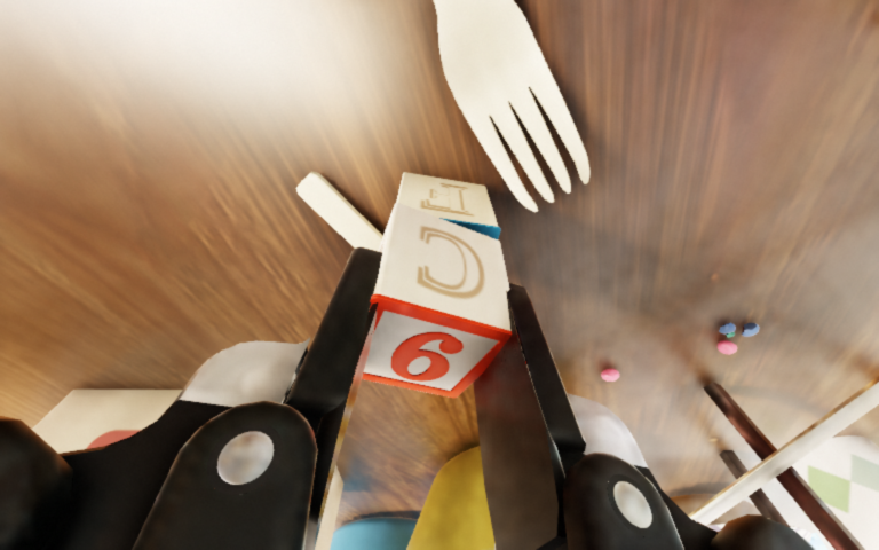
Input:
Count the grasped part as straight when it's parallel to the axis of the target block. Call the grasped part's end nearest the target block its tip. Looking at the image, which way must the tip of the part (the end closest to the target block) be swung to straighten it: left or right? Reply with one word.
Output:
left
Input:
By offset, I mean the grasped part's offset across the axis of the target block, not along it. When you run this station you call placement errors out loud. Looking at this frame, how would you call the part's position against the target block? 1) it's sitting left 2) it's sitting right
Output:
1
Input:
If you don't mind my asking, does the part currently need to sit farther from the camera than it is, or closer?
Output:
farther
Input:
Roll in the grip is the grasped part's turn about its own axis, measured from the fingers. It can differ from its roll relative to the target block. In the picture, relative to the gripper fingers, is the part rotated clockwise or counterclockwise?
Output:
It's rotated clockwise.
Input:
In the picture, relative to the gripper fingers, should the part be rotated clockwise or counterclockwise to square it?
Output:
It should be rotated counterclockwise.
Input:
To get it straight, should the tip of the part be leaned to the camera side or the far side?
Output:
Lean it 7.0° to the far side.
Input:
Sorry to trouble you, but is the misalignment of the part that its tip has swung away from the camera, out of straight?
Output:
No
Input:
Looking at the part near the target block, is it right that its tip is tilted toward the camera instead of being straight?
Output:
Yes
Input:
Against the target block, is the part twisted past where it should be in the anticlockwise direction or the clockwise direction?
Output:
clockwise
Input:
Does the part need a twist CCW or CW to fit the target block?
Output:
It needs a 12.9° twist CCW.
